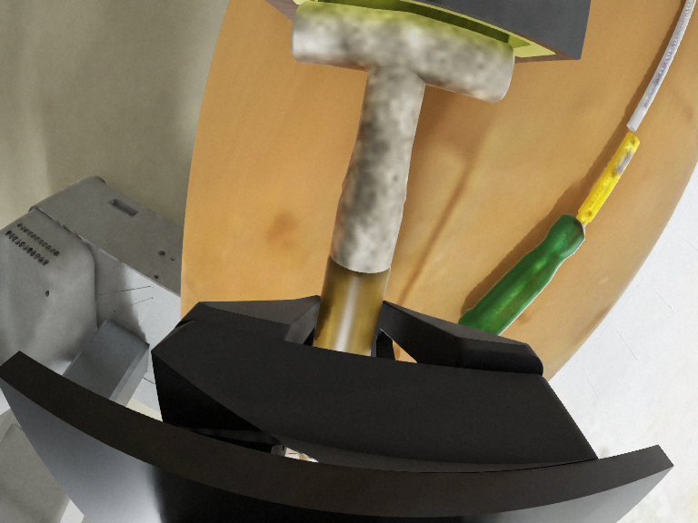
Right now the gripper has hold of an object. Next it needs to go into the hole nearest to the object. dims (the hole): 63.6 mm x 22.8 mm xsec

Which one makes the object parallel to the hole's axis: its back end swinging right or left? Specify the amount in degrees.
Left, 1°

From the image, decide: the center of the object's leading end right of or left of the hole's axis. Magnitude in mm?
Left, 3 mm

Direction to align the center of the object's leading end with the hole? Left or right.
Right

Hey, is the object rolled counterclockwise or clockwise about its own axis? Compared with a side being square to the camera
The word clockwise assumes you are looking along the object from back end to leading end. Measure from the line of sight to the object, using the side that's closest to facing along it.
Clockwise

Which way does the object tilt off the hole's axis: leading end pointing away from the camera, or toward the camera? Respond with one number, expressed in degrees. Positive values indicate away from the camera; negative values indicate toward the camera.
+3

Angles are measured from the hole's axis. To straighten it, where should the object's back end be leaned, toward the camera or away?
It should be leaned away from the camera.
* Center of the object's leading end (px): x=409, y=15
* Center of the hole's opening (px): x=420, y=15
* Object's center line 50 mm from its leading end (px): x=378, y=170

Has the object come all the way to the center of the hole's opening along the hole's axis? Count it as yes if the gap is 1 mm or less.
Yes
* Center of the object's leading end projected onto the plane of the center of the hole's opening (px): x=409, y=12
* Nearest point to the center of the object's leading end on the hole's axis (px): x=419, y=17
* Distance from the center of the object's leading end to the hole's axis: 3 mm
